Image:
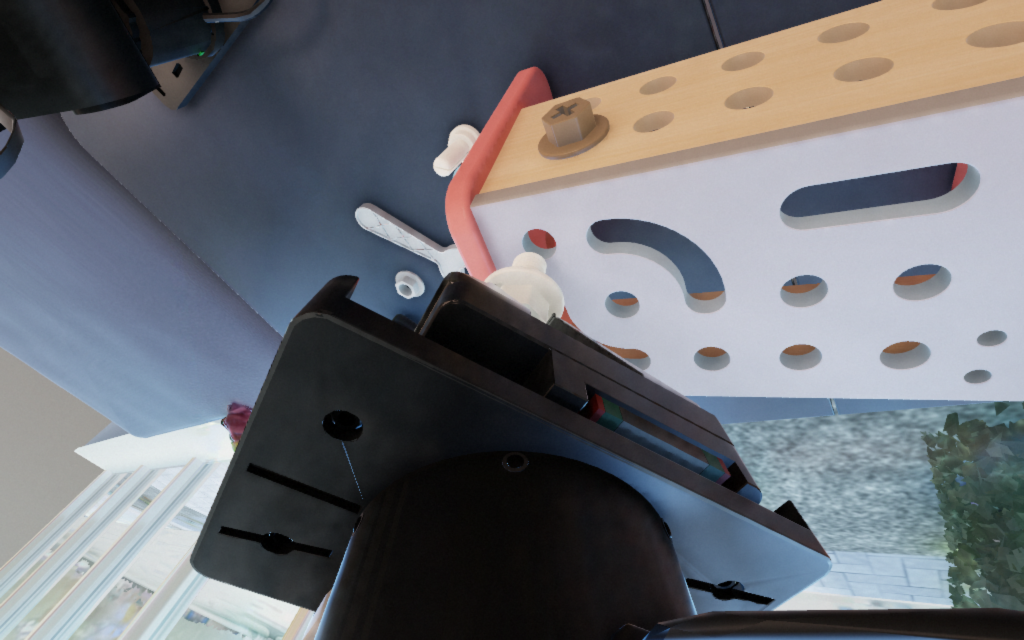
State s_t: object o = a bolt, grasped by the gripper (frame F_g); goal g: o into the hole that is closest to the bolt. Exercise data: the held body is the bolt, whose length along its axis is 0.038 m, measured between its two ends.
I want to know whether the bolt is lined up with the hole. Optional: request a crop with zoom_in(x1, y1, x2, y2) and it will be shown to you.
zoom_in(470, 220, 580, 330)
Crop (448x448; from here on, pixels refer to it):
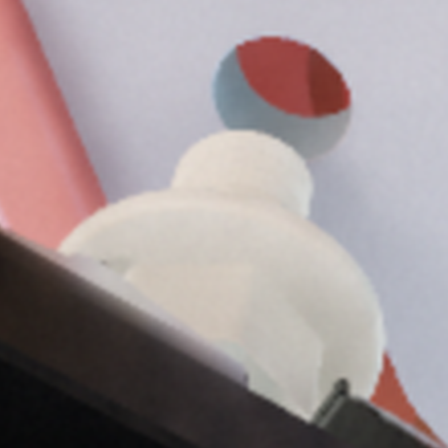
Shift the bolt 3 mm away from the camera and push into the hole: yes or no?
No. That move goes the wrong way. Tilt the bolt's rear end 8° left and 3° away from the camera, pivoting on its leading end. Move the bolt 3 mm toward the camera. Then guide it straight in.
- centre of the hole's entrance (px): x=281, y=100
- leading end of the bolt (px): x=249, y=174
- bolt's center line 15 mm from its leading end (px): x=230, y=263
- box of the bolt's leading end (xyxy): [189, 123, 310, 224]
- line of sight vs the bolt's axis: 36°
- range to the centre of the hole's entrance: 19.7 cm
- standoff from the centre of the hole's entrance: 10 mm
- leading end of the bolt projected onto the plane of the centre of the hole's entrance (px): x=275, y=121
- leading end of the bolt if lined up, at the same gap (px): x=255, y=153
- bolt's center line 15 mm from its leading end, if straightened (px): x=208, y=260
